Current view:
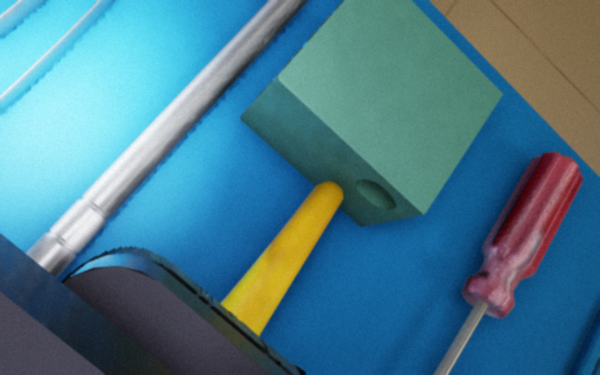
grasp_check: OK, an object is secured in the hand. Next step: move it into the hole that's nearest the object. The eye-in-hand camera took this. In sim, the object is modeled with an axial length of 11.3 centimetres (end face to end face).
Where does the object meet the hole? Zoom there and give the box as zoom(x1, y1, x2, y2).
zoom(250, 160, 440, 350)
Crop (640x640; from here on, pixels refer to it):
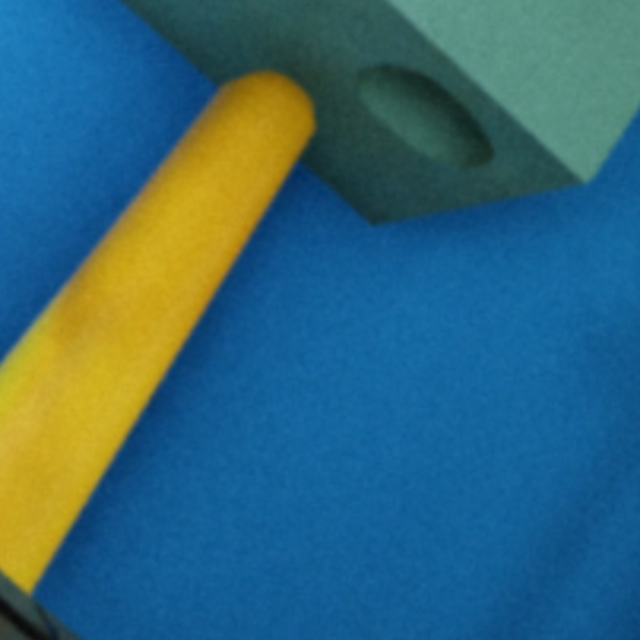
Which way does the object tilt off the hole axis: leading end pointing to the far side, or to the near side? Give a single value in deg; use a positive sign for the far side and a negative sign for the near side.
1
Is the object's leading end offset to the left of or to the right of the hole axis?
left
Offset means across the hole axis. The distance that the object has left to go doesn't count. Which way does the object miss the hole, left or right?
left
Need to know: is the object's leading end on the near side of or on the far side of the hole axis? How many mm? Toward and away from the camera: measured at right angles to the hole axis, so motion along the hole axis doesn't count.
8.7 mm to the far side
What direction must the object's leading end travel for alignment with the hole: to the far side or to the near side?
near side
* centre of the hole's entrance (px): [422, 115]
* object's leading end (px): [282, 92]
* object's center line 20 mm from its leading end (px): [125, 303]
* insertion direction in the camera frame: [0.57, -0.74, 0.35]
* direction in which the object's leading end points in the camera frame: [0.57, -0.73, 0.37]
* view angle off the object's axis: 66°
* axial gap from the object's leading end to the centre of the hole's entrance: 1.1 mm
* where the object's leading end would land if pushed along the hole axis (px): [290, 81]
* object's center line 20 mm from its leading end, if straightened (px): [124, 304]
